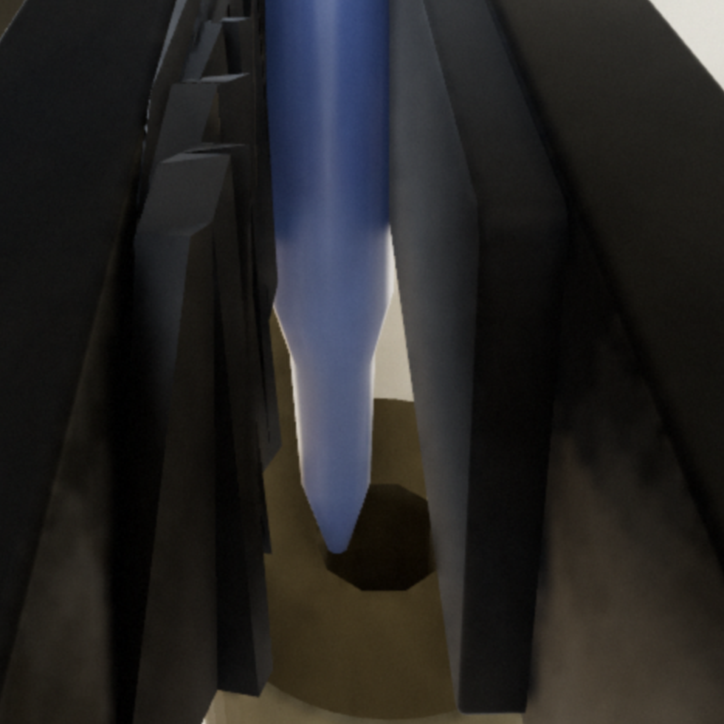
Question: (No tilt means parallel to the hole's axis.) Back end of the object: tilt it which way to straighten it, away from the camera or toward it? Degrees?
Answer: Toward the camera, 4.0°

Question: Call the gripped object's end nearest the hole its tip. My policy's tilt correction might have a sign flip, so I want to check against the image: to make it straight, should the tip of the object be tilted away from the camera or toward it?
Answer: The tip should be tilted away from the camera.

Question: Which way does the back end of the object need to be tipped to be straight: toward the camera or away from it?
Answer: The back end needs to be tipped toward the camera.

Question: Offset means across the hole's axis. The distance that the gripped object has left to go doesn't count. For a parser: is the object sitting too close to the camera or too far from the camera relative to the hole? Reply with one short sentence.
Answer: It is too close to the camera.

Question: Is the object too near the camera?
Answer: Yes

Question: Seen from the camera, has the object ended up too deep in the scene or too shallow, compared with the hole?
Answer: Too shallow

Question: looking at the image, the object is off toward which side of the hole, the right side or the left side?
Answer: the left side

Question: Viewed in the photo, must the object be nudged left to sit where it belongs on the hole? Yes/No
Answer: No

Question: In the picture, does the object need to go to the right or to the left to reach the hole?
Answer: It needs to go to the right.
